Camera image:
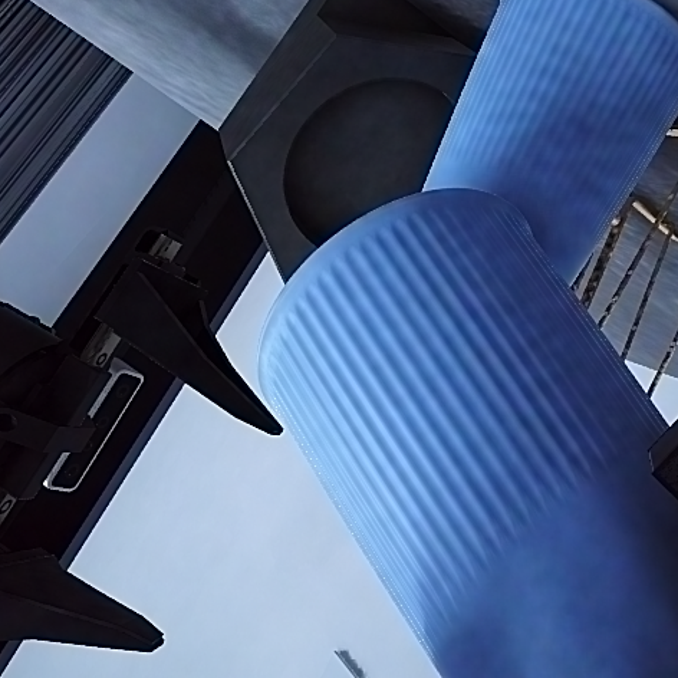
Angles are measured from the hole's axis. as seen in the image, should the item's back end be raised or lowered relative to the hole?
it should be raised.
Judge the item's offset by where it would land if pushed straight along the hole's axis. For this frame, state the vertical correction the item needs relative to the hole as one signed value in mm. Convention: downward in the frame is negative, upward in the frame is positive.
-10.6 mm
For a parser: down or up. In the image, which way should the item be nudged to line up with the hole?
down
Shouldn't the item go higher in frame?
No
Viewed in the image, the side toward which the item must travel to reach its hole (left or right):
Right
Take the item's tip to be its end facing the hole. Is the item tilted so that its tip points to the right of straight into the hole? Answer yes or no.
no
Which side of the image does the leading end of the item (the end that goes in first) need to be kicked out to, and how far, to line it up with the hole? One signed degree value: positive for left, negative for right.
-8°
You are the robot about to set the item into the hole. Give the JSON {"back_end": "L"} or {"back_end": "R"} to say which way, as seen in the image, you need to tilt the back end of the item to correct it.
{"back_end": "L"}
